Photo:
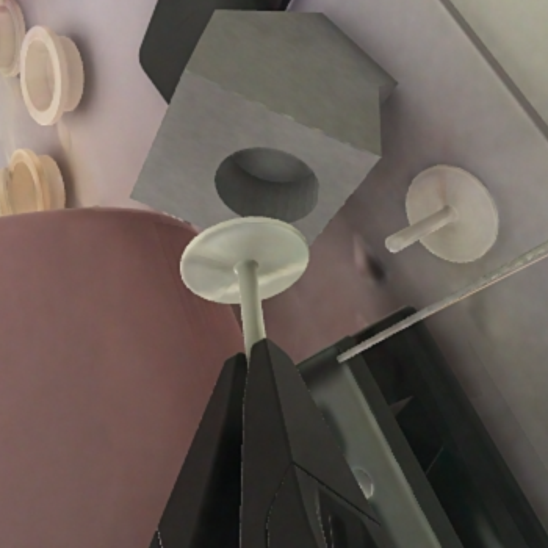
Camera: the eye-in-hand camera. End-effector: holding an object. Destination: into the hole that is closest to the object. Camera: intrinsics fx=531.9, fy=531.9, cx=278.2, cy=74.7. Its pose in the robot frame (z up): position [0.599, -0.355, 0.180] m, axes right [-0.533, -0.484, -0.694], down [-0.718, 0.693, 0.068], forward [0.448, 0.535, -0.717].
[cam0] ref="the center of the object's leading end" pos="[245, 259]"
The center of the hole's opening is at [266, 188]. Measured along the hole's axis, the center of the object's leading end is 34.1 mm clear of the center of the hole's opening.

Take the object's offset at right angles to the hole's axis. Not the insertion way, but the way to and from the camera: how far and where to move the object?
7.0 mm farther from the camera
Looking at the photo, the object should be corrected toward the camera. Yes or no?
No
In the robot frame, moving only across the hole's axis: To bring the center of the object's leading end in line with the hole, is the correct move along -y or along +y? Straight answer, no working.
+y
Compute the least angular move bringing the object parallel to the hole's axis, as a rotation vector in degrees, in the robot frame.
[-5, 15, -5]
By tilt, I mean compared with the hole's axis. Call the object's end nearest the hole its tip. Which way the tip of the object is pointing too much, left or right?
It points too much to the left.
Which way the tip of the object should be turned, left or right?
It should be turned to the right.
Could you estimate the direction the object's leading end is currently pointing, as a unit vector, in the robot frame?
[0.85, 0.12, -0.51]
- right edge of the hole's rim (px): [319, 199]
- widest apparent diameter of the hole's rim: 106 px
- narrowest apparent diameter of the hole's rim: 75 px
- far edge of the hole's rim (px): [259, 223]
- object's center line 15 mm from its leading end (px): [251, 309]
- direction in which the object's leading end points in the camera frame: [-0.15, -0.56, 0.81]
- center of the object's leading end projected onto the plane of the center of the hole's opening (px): [264, 172]
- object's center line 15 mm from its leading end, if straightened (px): [234, 309]
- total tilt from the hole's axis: 17°
